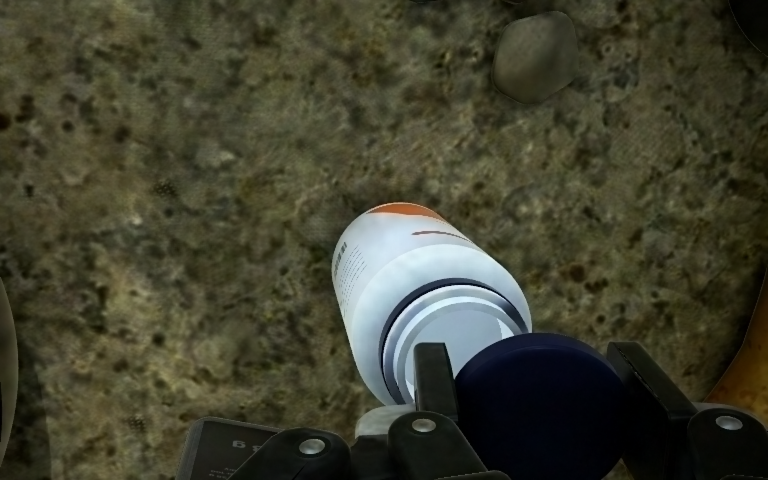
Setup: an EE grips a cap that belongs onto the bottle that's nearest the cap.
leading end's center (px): (533, 412)
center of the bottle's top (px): (463, 367)
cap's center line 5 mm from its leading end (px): (538, 425)
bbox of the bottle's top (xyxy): [396, 302, 529, 430]
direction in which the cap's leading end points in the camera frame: [0.00, -0.34, 0.94]
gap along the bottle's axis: 23 mm
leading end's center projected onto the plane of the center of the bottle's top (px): (502, 371)
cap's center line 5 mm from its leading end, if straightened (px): (542, 422)
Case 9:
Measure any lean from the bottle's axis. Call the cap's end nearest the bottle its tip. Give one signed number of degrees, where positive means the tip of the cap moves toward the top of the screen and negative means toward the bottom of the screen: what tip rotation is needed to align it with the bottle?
-8
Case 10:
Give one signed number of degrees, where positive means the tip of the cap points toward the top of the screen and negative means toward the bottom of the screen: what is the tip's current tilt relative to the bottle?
8
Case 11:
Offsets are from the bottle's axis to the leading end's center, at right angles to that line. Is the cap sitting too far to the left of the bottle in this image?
No
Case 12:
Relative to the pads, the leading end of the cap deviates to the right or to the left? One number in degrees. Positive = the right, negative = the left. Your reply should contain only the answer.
0
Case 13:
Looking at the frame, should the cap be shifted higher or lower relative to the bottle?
Higher
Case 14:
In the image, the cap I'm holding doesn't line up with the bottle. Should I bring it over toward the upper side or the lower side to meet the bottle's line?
upper
